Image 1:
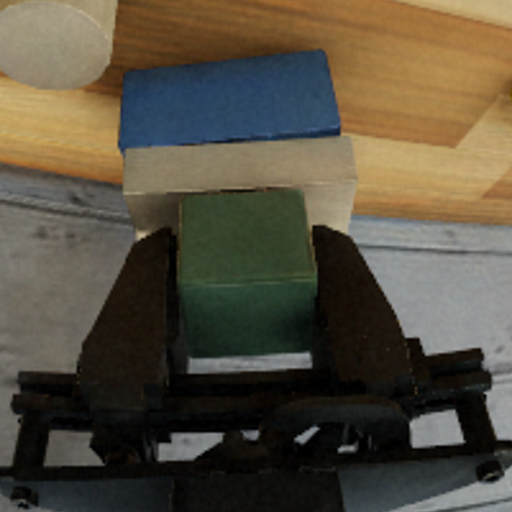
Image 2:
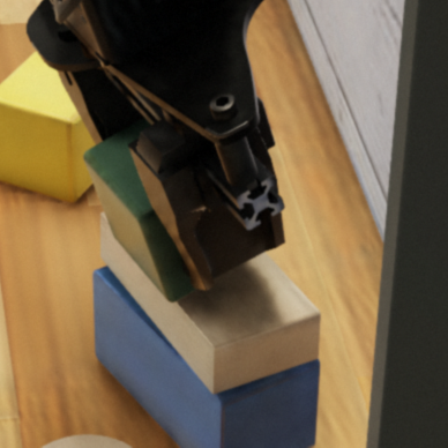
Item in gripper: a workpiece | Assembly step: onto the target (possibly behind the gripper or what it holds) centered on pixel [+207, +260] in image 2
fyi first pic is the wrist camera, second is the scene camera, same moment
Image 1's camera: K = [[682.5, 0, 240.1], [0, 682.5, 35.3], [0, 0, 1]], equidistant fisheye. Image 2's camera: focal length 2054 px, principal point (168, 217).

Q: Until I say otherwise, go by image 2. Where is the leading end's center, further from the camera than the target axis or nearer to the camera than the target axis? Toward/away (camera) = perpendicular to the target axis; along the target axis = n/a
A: Nearer
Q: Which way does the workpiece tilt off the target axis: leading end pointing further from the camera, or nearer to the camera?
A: Further
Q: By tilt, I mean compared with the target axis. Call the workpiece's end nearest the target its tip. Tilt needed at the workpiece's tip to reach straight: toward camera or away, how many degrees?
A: Toward, 9°
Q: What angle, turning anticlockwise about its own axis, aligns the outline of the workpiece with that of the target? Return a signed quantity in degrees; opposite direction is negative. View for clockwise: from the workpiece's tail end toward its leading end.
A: 0
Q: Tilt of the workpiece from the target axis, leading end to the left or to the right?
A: Right
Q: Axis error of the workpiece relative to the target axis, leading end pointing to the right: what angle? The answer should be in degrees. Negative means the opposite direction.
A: 15
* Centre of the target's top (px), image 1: (242, 217)
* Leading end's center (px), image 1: (244, 232)
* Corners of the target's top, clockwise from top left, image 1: (121, 193), (359, 180), (348, 235), (138, 247)
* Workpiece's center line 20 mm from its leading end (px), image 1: (247, 289)
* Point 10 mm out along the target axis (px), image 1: (244, 250)
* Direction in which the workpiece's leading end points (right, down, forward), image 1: [-0.04, -0.45, 0.89]
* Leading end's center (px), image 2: (193, 241)
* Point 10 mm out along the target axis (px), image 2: (207, 227)
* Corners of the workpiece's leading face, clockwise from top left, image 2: (113, 238), (213, 179), (275, 244), (171, 307)
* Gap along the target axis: 6.8 mm
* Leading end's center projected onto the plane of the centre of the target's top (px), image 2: (192, 263)
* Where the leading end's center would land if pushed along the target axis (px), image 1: (242, 210)
